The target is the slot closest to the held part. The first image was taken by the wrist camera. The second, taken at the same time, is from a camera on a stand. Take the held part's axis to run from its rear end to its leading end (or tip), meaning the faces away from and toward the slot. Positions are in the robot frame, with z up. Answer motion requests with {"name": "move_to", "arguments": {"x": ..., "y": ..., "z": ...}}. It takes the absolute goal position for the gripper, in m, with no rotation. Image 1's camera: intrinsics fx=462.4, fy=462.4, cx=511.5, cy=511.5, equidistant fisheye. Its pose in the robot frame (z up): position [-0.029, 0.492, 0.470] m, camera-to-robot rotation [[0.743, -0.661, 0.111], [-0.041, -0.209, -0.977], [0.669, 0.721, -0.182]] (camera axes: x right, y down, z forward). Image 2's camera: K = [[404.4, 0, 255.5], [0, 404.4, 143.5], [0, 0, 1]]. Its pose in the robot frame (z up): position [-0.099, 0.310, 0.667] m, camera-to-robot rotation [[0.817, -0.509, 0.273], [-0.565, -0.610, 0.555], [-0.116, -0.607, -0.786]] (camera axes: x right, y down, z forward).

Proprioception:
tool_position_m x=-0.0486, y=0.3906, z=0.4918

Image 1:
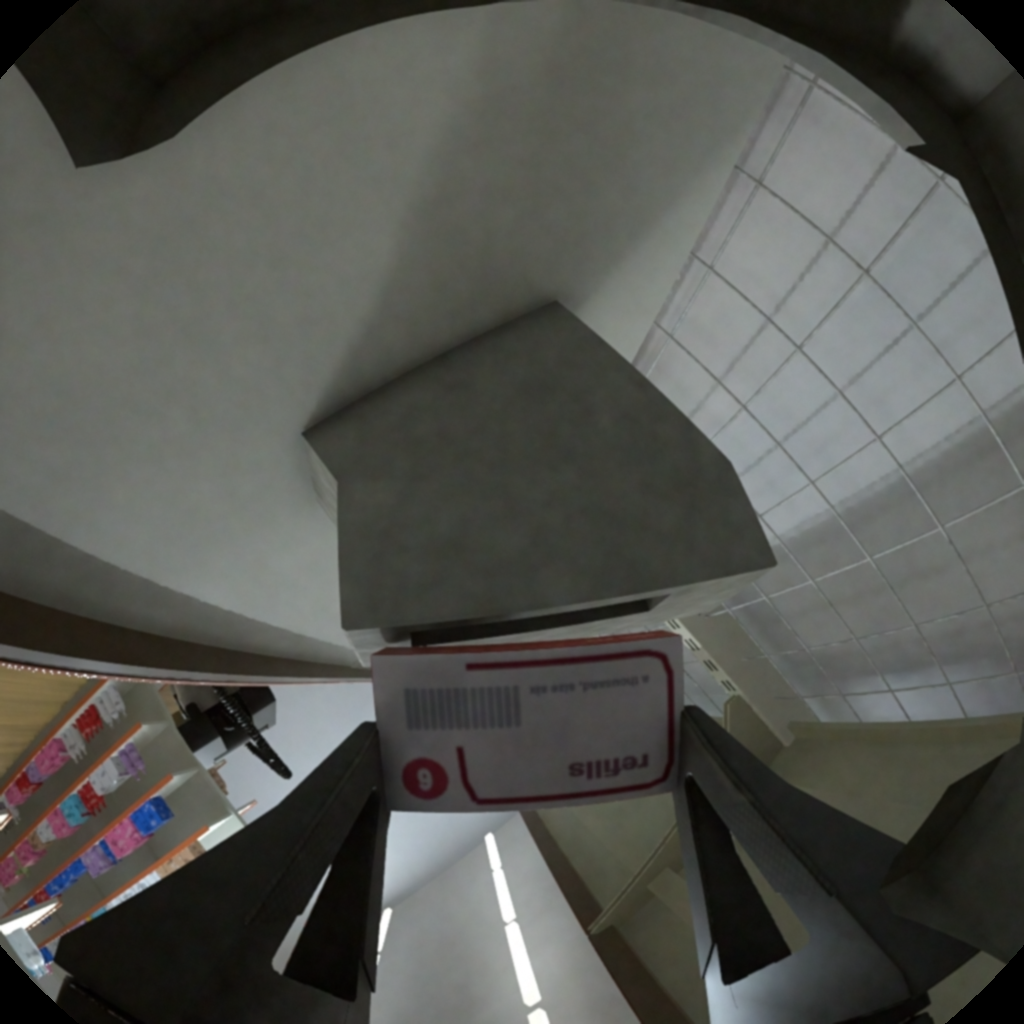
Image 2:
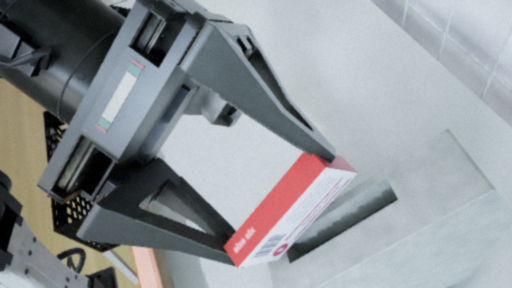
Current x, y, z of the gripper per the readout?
x=-0.0486, y=0.3906, z=0.4918
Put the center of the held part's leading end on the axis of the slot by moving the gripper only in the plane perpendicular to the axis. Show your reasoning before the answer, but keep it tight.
Now at x=-0.0486, y=0.3906, z=0.4918
Move by x=0.0030, y=-0.0123, z=0.0059
x: -0.0486 + 0.0030 = -0.0456
y: 0.3906 - 0.0123 = 0.3783
z: 0.4918 + 0.0059 = 0.4977
Final answer: {"name": "move_to", "arguments": {"x": -0.0456, "y": 0.3783, "z": 0.4977}}
